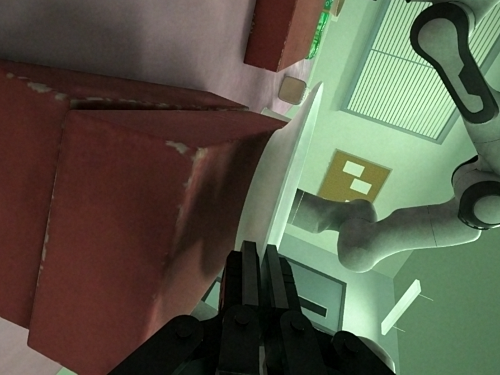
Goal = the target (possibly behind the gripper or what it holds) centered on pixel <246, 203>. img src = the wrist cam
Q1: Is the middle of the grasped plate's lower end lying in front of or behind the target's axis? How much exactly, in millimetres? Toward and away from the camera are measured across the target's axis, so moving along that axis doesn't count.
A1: Unclear from this view: somewhere between 13.0 mm in front and 7.0 mm behind. I'd look again from closer, or from another side.
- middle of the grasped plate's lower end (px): (260, 194)
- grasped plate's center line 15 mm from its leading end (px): (279, 200)
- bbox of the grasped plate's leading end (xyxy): [233, 129, 280, 262]
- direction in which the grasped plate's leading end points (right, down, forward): [-0.95, -0.28, 0.16]
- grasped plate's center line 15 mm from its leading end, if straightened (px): (278, 201)
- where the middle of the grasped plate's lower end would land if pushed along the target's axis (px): (249, 189)
